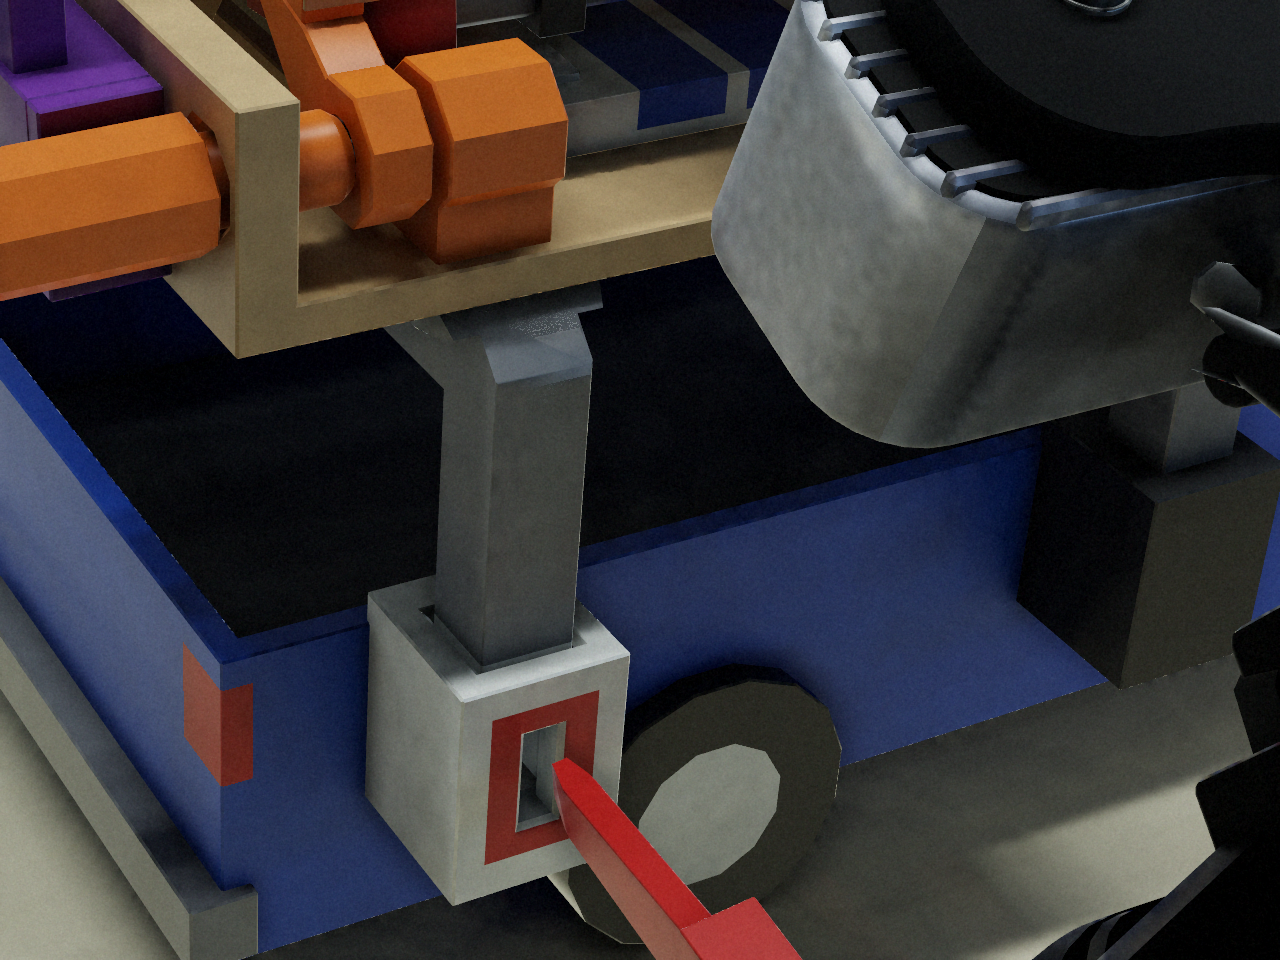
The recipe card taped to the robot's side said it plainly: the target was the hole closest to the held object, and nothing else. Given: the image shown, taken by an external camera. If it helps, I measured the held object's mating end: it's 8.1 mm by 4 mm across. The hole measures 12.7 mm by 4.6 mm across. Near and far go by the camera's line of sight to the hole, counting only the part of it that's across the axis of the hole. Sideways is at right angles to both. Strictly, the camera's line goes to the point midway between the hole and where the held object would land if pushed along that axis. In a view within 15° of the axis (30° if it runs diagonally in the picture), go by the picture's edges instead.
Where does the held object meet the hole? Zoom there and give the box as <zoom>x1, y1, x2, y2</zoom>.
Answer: <zoom>380, 570, 770, 960</zoom>
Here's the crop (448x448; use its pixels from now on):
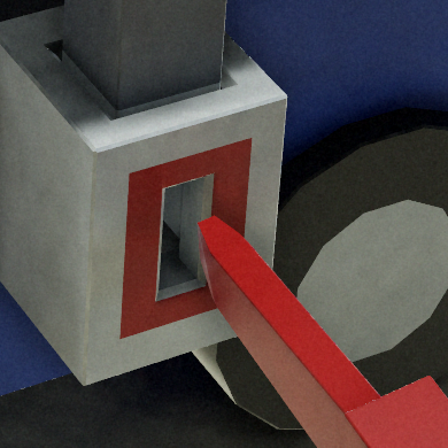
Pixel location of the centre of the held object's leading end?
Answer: (206, 237)
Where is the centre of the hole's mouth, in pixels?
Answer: (184, 237)
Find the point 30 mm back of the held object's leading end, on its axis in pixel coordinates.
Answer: (353, 440)
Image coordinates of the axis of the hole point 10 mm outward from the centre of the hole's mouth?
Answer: (233, 295)
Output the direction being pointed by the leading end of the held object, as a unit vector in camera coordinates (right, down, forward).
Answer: [-0.48, -0.56, 0.67]
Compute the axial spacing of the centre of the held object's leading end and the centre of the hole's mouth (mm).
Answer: 3.8 mm
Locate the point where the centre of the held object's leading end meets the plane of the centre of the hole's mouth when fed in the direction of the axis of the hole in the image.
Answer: (188, 216)
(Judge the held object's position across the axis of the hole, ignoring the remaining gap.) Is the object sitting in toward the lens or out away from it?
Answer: in
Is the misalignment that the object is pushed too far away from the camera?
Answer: No
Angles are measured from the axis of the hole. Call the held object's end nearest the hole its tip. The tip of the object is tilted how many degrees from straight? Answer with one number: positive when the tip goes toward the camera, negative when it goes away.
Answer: +3°
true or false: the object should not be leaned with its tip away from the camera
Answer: false
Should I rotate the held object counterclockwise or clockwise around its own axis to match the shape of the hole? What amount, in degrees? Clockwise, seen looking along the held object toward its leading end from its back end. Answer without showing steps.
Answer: clockwise, 11 degrees
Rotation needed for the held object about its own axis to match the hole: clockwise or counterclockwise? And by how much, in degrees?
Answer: clockwise, 11 degrees
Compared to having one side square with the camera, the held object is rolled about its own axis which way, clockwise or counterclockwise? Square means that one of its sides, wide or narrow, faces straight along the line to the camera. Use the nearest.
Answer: clockwise
